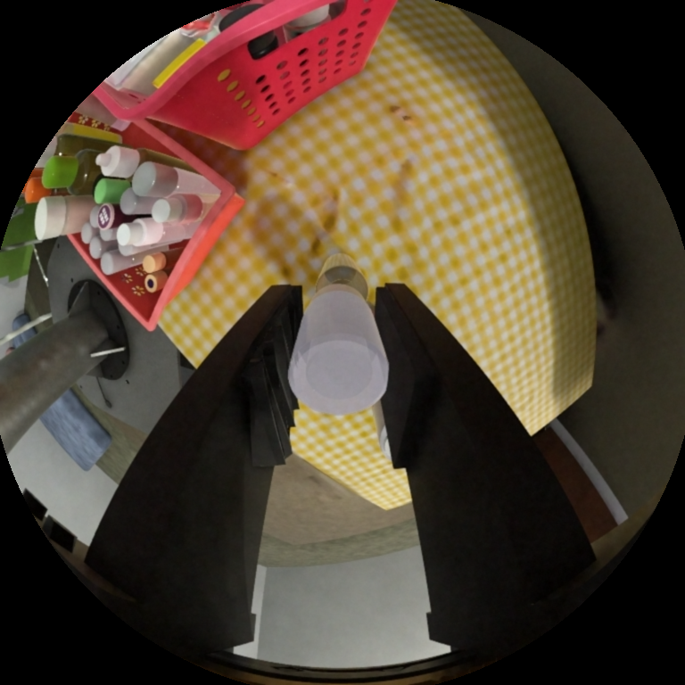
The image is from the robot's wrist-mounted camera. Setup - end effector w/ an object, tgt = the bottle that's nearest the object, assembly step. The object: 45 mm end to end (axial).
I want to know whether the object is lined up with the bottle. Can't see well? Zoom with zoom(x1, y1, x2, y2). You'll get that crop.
zoom(250, 240, 410, 400)
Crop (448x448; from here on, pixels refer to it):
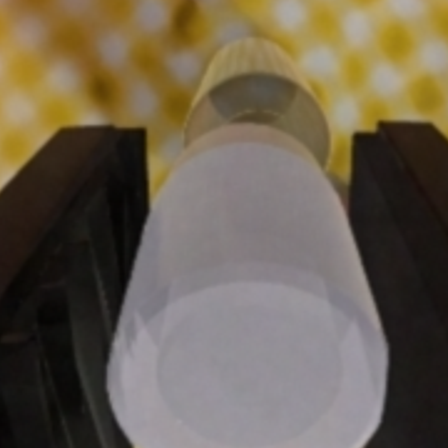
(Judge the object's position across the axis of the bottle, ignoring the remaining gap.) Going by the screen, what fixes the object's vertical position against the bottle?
Bring it lower
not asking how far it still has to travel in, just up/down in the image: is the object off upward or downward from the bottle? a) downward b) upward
b
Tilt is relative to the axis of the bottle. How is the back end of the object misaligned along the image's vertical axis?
Tilted down
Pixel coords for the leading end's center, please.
(246, 202)
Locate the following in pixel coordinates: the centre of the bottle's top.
(258, 157)
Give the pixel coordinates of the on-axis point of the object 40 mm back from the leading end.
(249, 365)
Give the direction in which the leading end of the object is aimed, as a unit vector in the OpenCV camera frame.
[-0.02, -0.47, 0.88]
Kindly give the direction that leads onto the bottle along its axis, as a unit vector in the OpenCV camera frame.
[-0.02, -0.43, 0.90]
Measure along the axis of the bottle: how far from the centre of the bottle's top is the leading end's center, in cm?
Can't tell exactly from nearly end-on: roughly 3.20 to 4.60 cm. A side view would help.
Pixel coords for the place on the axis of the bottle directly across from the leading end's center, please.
(263, 219)
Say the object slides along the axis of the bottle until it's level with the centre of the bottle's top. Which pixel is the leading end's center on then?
(245, 144)
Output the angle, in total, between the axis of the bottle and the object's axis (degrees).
2 degrees
